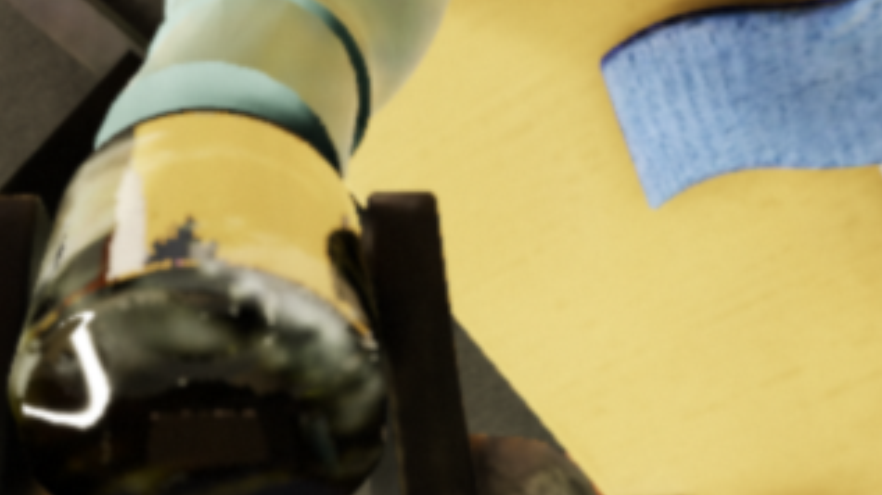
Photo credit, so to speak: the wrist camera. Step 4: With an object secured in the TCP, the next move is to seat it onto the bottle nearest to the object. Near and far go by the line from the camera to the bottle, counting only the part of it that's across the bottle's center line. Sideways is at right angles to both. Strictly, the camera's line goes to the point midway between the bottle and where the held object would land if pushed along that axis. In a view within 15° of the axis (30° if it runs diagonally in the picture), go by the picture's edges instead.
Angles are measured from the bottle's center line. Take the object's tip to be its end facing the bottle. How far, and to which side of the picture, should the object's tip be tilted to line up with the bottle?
13° to the right
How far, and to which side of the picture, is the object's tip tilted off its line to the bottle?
13° to the left
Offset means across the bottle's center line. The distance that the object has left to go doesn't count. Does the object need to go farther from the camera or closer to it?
Closer to the camera, by 5.2 mm.
